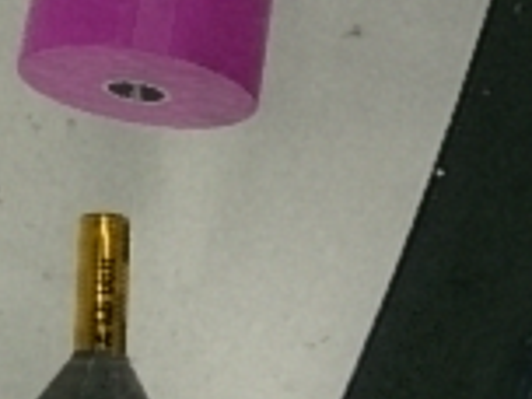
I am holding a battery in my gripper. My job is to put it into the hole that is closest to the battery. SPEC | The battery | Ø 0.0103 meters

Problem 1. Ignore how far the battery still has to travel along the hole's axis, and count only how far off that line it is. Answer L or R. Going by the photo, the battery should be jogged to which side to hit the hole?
R
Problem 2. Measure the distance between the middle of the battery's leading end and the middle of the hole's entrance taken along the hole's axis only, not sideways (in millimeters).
28.9
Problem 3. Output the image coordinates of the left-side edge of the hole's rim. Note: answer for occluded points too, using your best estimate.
[107, 86]
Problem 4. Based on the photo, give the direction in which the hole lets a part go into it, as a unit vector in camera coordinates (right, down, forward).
[0.17, -0.98, 0.12]
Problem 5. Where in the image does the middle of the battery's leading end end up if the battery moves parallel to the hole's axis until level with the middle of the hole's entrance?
[129, 77]
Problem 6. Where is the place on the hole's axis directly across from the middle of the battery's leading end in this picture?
[112, 225]
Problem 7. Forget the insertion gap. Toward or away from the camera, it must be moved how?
Away from the camera
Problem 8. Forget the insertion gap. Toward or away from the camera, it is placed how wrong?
Too much toward the camera
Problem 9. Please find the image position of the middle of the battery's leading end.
[104, 217]
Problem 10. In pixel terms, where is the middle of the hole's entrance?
[136, 91]
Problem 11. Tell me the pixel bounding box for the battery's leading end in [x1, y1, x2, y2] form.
[78, 211, 130, 222]
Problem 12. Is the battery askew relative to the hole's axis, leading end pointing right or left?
Left
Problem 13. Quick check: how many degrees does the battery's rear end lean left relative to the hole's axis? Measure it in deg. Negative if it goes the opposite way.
-8
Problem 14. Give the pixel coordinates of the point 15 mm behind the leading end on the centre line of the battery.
[101, 294]
